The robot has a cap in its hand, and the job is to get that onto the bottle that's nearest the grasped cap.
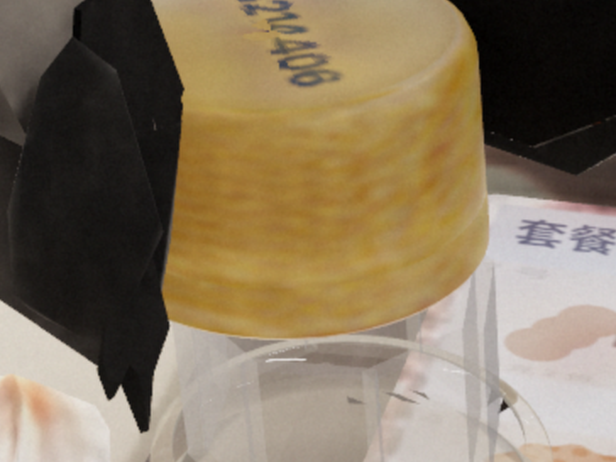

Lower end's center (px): (288, 238)
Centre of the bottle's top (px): (332, 284)
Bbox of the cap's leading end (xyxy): [96, 150, 489, 342]
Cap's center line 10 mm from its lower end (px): (278, 119)
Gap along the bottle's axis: 1 mm
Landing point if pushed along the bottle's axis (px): (289, 254)
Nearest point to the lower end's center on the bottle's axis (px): (331, 267)
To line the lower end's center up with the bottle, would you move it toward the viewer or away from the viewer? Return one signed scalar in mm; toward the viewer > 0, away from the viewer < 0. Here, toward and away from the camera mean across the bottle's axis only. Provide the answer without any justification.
4
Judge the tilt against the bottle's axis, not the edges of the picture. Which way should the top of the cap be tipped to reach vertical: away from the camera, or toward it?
toward
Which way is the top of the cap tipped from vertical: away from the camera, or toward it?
away
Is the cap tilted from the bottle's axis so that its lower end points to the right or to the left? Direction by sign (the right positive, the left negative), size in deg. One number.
0
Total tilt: 3°
